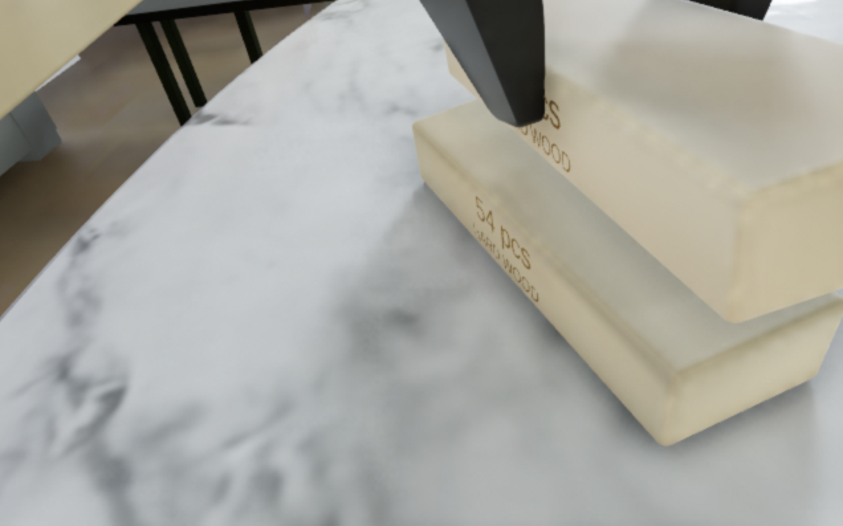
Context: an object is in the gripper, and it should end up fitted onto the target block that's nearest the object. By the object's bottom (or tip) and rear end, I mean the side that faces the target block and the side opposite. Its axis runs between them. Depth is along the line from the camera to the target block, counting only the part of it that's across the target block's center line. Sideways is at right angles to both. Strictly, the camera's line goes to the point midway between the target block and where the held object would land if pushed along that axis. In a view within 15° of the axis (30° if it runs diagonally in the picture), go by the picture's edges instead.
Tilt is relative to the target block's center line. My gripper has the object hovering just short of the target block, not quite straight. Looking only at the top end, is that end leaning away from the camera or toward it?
Away from the camera.
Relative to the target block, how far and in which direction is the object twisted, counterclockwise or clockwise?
It's twisted 7° clockwise.
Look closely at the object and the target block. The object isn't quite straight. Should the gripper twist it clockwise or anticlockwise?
anticlockwise
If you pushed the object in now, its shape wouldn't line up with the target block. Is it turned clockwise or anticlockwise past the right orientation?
It's turned clockwise past it.
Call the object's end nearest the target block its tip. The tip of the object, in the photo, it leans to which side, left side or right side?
right
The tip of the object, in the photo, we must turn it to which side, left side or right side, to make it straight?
left
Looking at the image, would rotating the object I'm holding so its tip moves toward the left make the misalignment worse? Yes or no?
No
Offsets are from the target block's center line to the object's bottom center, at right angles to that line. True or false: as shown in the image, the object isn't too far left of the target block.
True
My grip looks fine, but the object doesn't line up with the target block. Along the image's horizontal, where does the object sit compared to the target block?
To the right of it.
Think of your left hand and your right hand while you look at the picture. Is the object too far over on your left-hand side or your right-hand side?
It's too far over on the right-hand side.
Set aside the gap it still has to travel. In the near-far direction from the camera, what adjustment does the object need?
Move it farther from the camera.
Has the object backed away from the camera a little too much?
No
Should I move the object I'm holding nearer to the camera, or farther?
I should move it farther.
